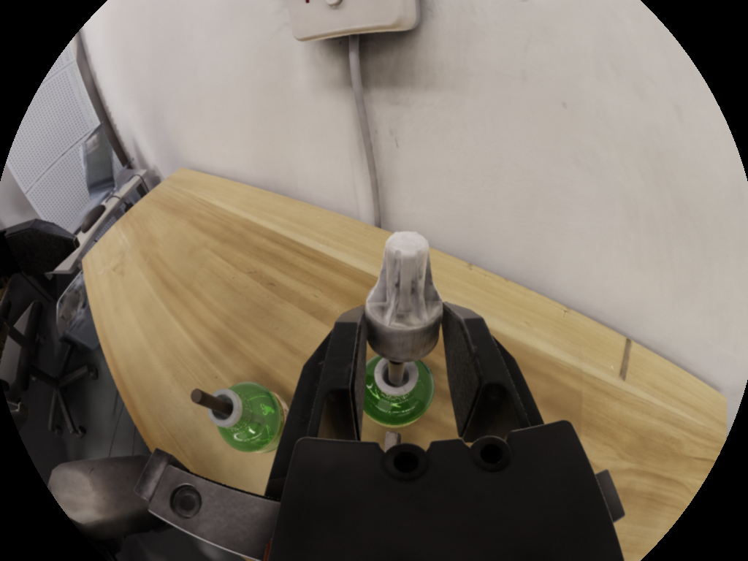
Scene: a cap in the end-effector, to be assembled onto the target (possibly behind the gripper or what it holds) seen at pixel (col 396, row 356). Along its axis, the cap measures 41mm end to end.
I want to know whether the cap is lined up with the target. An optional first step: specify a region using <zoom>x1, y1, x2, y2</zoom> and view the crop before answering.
<zoom>330, 230, 480, 380</zoom>
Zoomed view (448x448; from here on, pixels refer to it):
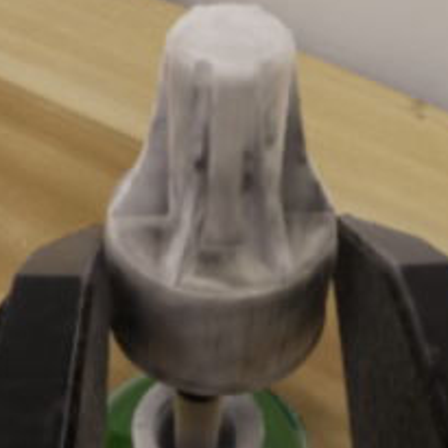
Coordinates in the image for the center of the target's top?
(199, 377)
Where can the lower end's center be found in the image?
(216, 305)
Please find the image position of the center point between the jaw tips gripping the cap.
(214, 256)
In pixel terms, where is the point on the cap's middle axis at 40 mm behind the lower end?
(230, 36)
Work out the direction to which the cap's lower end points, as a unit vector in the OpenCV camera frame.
[0.04, 0.77, 0.64]
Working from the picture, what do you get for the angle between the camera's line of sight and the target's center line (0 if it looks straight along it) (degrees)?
20 degrees
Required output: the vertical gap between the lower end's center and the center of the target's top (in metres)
0.006 m
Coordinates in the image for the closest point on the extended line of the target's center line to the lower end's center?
(200, 360)
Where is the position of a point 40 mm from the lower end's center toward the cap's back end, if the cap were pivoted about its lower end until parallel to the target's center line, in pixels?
(232, 104)
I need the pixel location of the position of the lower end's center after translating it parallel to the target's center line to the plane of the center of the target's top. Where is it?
(214, 325)
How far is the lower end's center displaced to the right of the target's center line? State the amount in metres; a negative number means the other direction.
+0.002
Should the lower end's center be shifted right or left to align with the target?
left
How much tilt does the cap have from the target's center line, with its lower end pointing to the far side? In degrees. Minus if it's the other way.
-14
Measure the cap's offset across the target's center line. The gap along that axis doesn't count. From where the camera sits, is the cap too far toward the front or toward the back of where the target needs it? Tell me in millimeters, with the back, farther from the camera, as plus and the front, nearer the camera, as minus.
+8 mm
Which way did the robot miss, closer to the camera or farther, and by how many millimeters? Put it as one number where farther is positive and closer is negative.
+8 mm
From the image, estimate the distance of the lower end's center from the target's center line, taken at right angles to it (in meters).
0.008 m
